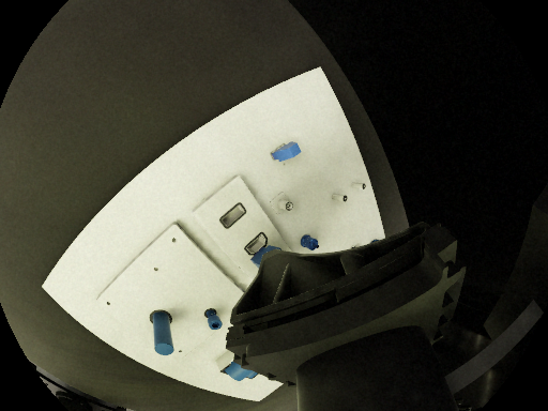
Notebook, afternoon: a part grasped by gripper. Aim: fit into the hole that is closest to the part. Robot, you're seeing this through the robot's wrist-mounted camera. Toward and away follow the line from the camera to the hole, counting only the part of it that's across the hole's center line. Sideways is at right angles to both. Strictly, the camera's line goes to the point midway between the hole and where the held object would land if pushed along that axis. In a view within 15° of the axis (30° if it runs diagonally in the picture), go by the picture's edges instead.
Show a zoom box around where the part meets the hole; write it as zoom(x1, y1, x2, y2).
zoom(200, 190, 310, 300)
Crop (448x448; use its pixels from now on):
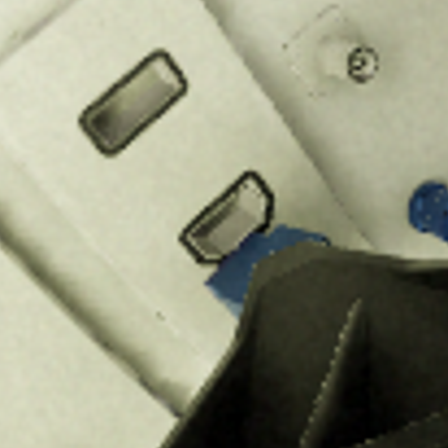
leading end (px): [236, 269]
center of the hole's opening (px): [231, 223]
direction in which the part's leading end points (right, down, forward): [-0.60, 0.02, 0.80]
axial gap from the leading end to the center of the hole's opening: 0.67 cm
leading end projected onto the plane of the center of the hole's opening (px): [224, 258]
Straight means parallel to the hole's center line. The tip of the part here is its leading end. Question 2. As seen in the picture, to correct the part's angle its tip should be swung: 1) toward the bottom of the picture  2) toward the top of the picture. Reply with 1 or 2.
2
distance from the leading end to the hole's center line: 0.84 cm
